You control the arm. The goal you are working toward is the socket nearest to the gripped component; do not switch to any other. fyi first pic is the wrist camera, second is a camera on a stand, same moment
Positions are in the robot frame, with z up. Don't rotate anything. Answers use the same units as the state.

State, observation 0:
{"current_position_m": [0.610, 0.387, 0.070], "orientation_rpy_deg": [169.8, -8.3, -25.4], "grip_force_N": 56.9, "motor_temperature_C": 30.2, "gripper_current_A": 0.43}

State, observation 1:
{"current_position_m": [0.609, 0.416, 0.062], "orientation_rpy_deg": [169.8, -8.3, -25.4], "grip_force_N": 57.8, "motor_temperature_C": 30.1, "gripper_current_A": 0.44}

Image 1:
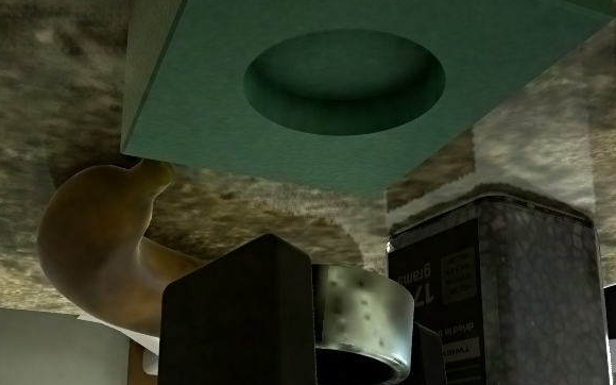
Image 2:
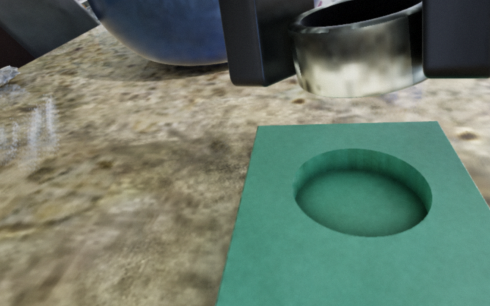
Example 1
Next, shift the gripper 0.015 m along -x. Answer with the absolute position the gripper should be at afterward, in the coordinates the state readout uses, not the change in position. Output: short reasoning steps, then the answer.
Now at [0.609, 0.416, 0.062]
Move by [-0.015, 0.000, 0.000]
x: 0.609 - 0.015 = 0.594
y: 0.416 + 0.000 = 0.416
z: 0.062 + 0.000 = 0.062
Final answer: [0.594, 0.416, 0.062]
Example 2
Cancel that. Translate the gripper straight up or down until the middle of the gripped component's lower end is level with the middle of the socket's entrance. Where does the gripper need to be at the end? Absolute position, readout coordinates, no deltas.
[0.609, 0.416, 0.032]
